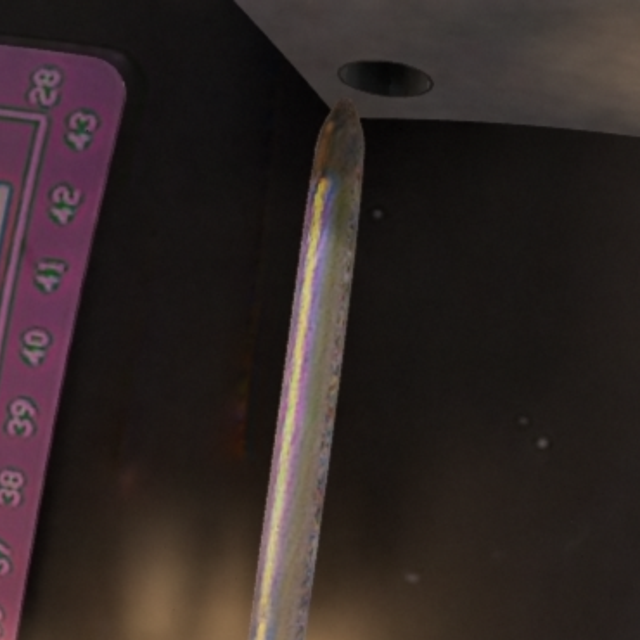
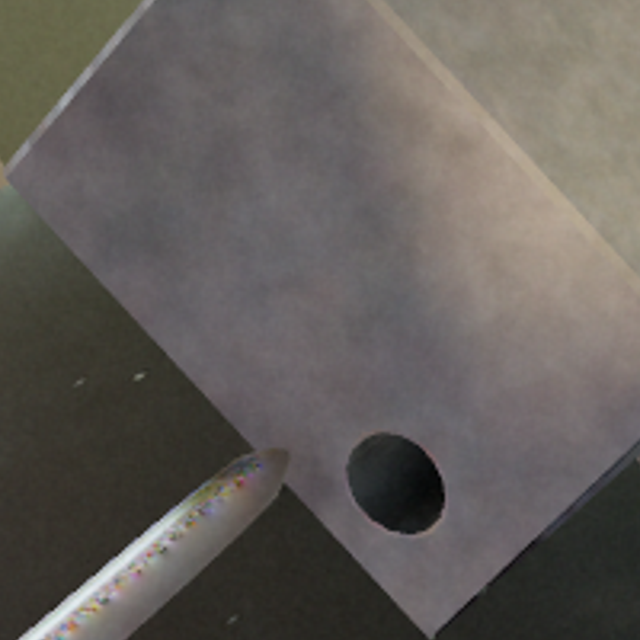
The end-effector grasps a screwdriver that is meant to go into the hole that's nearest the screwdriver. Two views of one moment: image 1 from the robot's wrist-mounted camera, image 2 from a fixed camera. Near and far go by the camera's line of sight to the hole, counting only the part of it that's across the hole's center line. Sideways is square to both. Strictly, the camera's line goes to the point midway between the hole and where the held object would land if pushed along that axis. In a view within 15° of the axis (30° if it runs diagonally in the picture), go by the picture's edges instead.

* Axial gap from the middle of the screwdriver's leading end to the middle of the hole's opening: 4.8 mm

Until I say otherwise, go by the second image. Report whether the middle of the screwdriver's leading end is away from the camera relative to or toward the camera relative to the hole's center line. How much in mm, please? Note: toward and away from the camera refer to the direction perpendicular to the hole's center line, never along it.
Away, 1.6 mm
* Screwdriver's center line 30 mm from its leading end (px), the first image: (296, 450)
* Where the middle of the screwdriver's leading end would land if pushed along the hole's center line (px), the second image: (323, 423)
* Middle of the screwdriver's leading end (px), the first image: (346, 98)
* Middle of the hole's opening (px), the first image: (385, 79)
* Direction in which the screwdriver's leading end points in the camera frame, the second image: [0.48, -0.46, 0.75]
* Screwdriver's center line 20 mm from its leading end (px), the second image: (116, 597)
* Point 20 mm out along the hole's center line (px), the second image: (234, 616)
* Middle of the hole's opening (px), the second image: (395, 483)

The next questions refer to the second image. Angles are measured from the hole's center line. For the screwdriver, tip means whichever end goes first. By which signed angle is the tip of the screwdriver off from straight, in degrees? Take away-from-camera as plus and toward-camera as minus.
-2°
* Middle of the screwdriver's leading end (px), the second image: (285, 453)
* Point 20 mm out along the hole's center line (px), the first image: (363, 289)
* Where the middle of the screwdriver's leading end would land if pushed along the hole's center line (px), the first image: (351, 48)

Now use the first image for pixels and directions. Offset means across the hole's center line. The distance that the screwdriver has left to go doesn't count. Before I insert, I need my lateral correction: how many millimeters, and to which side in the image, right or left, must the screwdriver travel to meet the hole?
3.0 mm, right

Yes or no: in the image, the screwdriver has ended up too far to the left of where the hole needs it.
Yes

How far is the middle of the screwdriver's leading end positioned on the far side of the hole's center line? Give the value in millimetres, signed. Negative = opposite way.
-5.5
